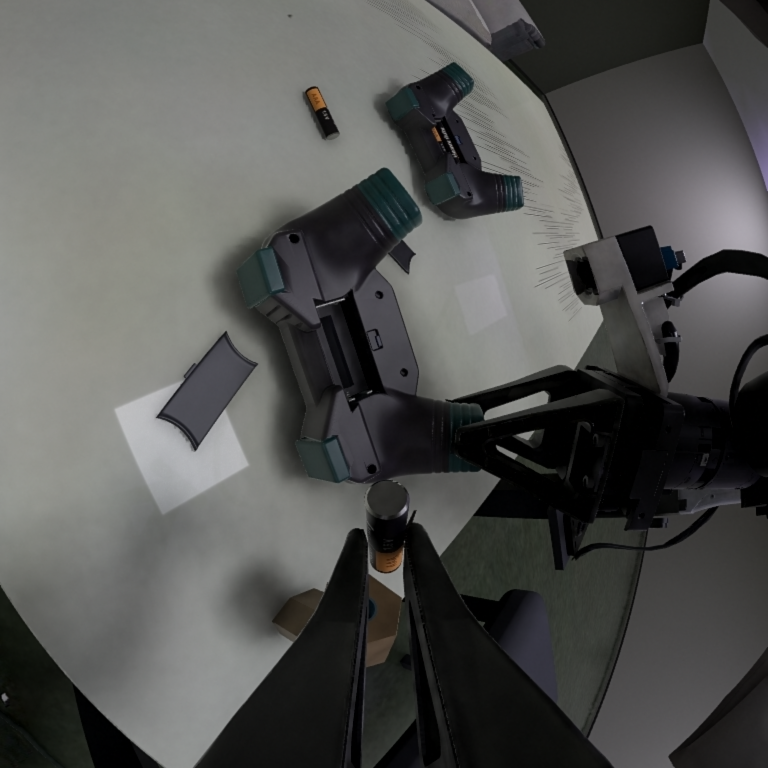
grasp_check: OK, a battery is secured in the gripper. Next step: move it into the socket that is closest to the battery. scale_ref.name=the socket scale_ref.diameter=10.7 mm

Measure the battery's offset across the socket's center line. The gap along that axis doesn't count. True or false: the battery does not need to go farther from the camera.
True
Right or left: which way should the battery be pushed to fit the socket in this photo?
It should be pushed to the left.
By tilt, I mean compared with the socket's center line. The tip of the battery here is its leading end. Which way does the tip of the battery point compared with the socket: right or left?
Right
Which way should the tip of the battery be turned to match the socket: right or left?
Left
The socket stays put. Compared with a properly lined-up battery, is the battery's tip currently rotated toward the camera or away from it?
The tip is rotated 18° away from the camera.
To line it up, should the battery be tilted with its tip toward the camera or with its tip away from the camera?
Tilt it 18° with its tip toward the camera.
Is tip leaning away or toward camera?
away
